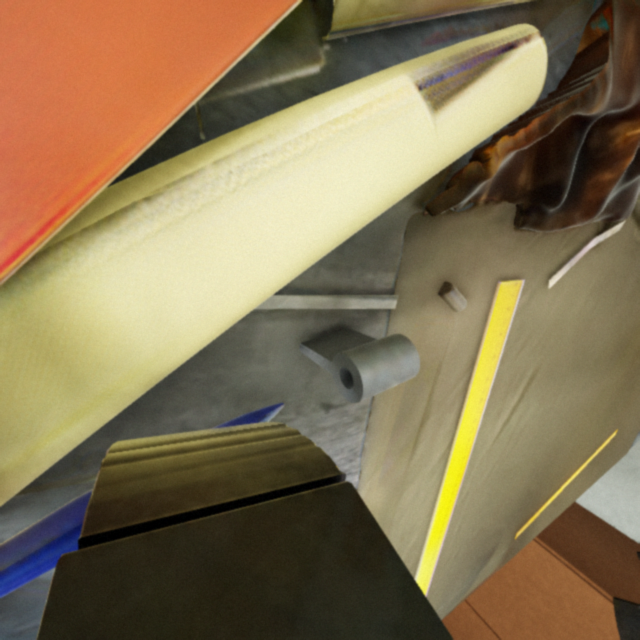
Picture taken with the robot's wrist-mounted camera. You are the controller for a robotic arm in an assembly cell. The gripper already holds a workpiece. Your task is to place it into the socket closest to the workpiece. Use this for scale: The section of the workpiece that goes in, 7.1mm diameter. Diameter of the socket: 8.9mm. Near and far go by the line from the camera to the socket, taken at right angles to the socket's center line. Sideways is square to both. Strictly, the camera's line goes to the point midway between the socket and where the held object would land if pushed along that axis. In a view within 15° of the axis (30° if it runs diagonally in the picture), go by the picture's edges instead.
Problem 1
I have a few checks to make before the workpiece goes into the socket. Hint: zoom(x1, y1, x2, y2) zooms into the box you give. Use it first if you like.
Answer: zoom(190, 270, 360, 440)
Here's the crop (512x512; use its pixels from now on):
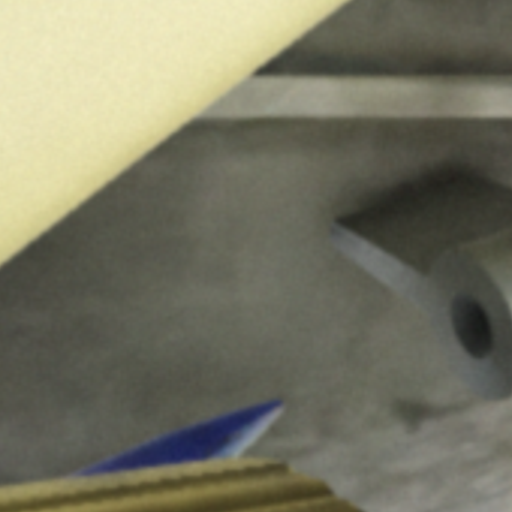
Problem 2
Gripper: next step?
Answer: Tilt the workpiece's back end 6° up in the image and 27° farther from the camera, pivoting on its leading end. Then slide it straight in.
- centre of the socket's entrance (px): x=471, y=325
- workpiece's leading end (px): x=280, y=404
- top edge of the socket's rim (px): x=458, y=293
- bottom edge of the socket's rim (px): x=484, y=359
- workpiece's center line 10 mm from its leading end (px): x=221, y=439
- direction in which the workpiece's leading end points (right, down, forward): [0.52, -0.14, 0.84]
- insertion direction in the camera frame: [0.84, -0.23, 0.50]
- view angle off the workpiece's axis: 44°
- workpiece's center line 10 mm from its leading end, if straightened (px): x=198, y=437
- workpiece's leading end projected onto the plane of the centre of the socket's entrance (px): x=471, y=328
